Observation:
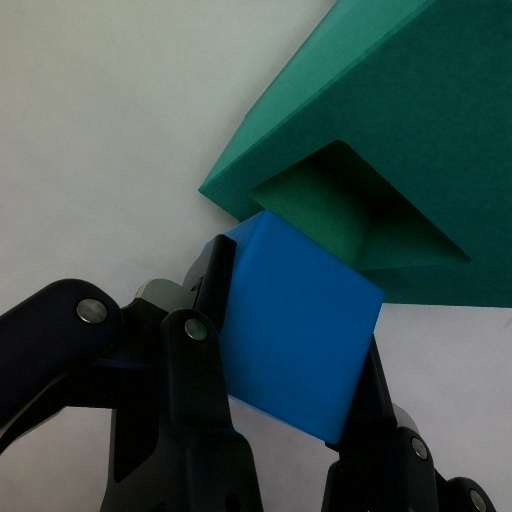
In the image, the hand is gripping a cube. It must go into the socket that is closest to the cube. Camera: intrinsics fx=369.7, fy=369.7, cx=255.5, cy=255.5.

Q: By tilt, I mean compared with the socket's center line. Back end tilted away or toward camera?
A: toward
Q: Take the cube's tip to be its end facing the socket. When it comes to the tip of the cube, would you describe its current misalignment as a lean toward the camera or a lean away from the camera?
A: Away
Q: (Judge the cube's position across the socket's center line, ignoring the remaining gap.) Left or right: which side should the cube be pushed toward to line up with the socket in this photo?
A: right
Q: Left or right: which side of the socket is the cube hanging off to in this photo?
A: left
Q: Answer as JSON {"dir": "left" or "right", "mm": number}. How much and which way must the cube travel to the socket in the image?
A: {"dir": "right", "mm": 10.7}
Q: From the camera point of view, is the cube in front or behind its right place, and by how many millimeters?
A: Behind, 24.6 mm
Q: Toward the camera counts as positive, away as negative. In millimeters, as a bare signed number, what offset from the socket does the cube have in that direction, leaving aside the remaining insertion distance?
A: -24.6
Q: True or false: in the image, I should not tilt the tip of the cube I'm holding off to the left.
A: True
